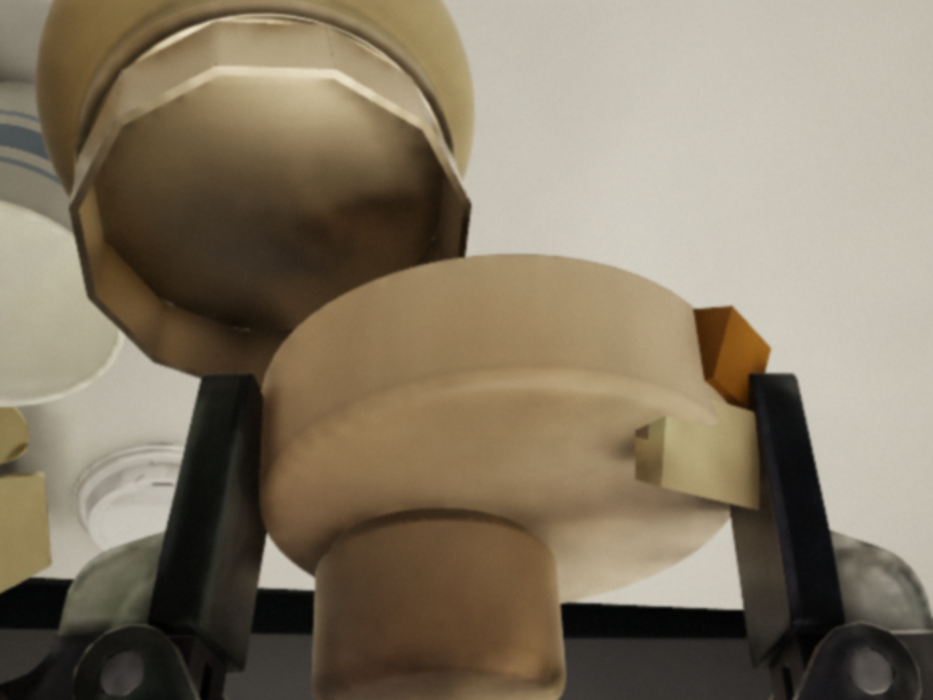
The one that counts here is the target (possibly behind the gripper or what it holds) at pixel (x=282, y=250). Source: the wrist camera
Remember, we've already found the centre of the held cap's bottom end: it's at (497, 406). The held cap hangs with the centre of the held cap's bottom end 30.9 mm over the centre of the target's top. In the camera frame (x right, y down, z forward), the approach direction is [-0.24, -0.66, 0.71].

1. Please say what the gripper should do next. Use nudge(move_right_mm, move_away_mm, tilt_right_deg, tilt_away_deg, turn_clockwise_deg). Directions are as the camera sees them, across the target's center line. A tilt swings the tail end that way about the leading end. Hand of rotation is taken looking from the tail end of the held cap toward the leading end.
nudge(-29.4, -18.1, 10, -10, 0)
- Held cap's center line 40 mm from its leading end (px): (515, 640)
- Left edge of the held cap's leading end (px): (270, 425)
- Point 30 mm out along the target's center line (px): (294, 362)
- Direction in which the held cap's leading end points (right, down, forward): [-0.07, -0.81, 0.59]
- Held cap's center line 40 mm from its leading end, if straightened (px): (564, 608)
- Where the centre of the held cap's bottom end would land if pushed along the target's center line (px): (460, 296)
